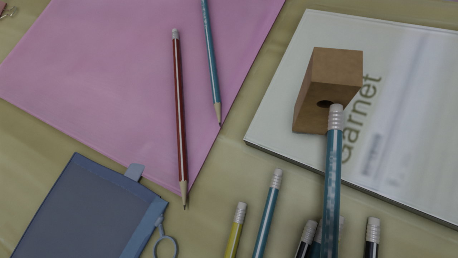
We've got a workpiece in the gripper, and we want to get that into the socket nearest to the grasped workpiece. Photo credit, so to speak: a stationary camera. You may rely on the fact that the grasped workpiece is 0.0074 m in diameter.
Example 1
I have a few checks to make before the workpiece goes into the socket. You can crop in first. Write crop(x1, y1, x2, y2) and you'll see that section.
crop(280, 70, 380, 170)
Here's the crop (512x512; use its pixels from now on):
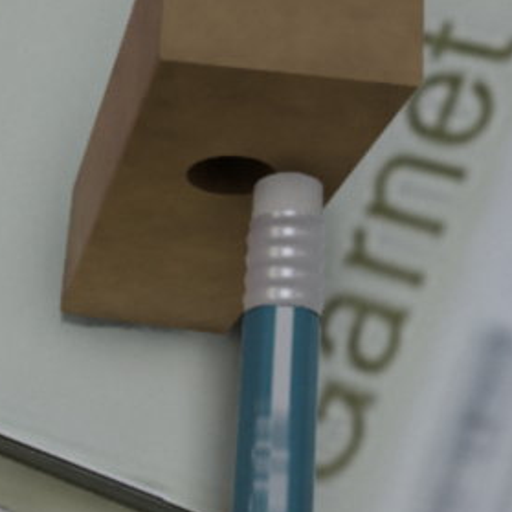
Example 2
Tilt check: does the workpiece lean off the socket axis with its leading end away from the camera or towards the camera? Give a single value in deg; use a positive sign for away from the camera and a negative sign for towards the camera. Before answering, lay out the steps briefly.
If it were straight, the workpiece would be seen about 63° from end-on
It's seen about 63° from end-on
Its back end leans 63 - 63 = 0°
So: 0
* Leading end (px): (288, 182)
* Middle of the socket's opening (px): (231, 176)
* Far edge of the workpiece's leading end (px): (287, 196)
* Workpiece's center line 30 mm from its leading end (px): (274, 459)
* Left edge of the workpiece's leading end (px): (254, 181)
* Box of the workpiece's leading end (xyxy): [254, 167, 323, 196]
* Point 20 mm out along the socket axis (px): (219, 352)
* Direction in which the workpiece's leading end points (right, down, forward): [0.19, -0.93, 0.33]
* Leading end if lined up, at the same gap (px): (230, 180)
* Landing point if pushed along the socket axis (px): (288, 178)
